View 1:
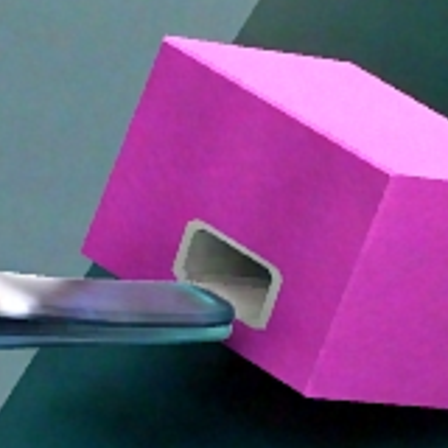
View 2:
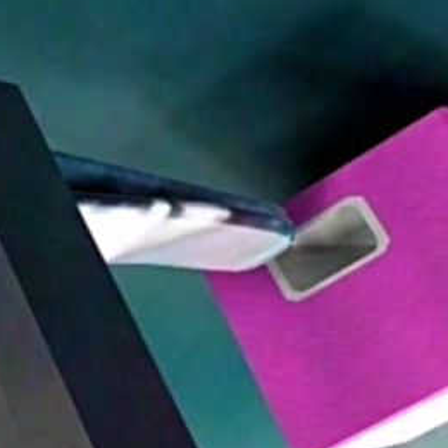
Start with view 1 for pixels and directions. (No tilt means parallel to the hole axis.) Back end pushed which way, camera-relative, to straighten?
Toward the camera.

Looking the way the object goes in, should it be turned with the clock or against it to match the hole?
With it

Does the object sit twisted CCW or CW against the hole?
It sits twisted 3° CCW.

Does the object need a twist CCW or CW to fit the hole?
It needs a 3° twist CW.

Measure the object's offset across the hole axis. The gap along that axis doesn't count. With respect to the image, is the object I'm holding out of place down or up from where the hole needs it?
down

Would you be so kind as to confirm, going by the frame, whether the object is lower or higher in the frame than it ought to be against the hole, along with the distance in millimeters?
Lower, 3.6 mm

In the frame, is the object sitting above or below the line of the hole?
Below

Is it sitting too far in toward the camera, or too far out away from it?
Too far in toward the camera

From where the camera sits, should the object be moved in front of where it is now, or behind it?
behind

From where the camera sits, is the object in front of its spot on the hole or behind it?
in front

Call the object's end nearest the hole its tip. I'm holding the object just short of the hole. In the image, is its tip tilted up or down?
Up

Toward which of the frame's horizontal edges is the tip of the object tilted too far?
Toward the top edge
